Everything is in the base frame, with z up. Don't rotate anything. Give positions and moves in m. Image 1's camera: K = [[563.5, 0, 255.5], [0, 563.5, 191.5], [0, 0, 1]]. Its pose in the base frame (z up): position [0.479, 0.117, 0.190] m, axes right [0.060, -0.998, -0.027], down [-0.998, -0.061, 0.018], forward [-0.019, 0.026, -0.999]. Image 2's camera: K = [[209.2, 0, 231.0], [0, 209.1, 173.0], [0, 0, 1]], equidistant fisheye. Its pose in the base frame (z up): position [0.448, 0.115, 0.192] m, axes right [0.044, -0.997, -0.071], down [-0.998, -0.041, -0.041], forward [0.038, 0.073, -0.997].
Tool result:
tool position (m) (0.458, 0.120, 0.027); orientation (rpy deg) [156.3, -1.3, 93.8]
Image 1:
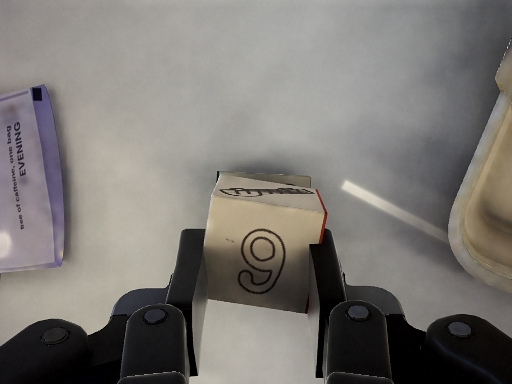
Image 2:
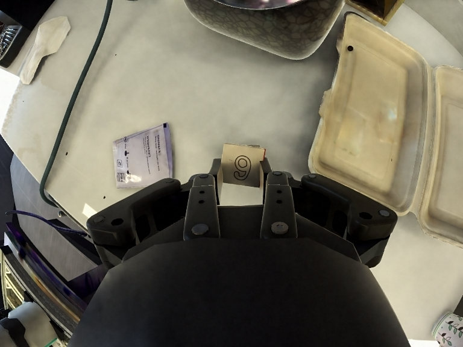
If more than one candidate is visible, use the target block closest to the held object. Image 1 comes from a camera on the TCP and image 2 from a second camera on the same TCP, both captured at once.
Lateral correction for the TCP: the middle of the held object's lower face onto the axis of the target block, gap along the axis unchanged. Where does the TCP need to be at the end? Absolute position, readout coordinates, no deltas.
(0.460, 0.120, 0.027)

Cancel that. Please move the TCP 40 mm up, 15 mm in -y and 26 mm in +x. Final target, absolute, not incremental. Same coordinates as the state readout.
(0.484, 0.105, 0.067)
